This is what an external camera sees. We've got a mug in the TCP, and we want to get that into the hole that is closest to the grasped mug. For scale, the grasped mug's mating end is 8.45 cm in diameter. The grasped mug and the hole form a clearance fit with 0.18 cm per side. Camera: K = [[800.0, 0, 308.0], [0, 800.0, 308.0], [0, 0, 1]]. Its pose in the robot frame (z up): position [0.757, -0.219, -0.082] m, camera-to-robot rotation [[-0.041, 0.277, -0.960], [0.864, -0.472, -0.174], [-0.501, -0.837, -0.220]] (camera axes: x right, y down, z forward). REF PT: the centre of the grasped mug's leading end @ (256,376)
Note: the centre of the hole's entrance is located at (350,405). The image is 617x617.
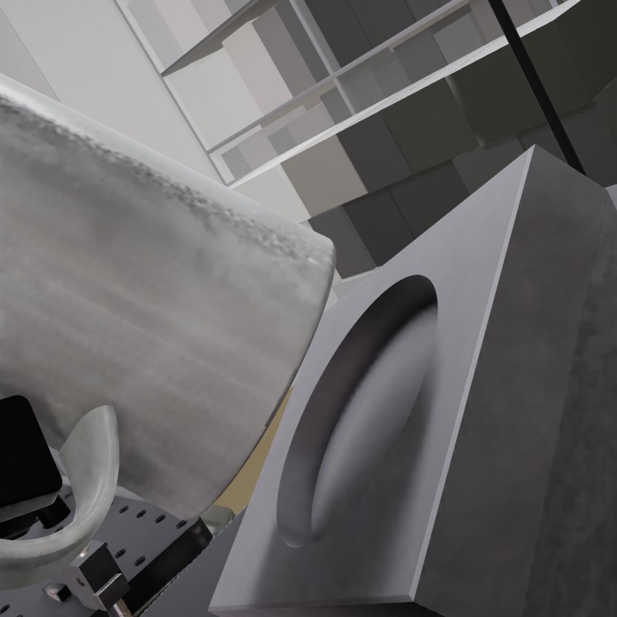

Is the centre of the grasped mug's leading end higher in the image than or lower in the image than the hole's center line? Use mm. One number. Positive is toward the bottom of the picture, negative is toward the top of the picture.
5.0
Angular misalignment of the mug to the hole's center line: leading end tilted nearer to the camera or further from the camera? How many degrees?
0°
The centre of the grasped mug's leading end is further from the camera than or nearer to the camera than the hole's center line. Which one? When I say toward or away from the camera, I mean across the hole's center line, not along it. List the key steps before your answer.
Leading end at (256,376), hole at (350,405)
Gap along the axis ≈ 32.1 mm
Pushed straight in, it lands at (356,427)
Its miss has a component of 14.9 px nearer to the camera
Scale that way ≈ 1.13 px/mm
Offset = 14.9 / 1.13 = 13.2 mm
=> nearer
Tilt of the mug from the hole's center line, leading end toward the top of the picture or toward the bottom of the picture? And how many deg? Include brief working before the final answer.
Leading end at (256,376)
50 mm back along its center line: (88,287)
If it were straight, that would be at (87,289)
The difference has a component of 1.9 px toward the top of the picture
At about 3.89 px/mm, that's 1.9 / 3.89 = 0.5 mm
Its rear end leans asin(0.5 / 50) = 1° that way, so its leading end points toward the bottom of the picture
=> 1° down
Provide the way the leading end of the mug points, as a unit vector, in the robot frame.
[-0.10, 0.48, -0.87]
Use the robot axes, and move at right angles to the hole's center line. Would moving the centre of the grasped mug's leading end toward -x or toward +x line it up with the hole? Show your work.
Move toward the bottom of the picture ≈ -5.0 mm, along [0.35, -0.80, -0.49]
Move further from the camera ≈ 13.2 mm, along [-0.93, -0.36, -0.08]
x: -5.0 × 0.35 + 13.2 × -0.93 = -14.0 mm
=> -x
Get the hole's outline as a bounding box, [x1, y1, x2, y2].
[276, 275, 437, 546]
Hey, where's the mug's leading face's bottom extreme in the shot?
(181,516)
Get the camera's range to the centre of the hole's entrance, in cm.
24.0 cm
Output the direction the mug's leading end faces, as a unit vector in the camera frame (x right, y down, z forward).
[0.85, 0.48, 0.21]
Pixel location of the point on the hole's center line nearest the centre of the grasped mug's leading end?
(256,356)
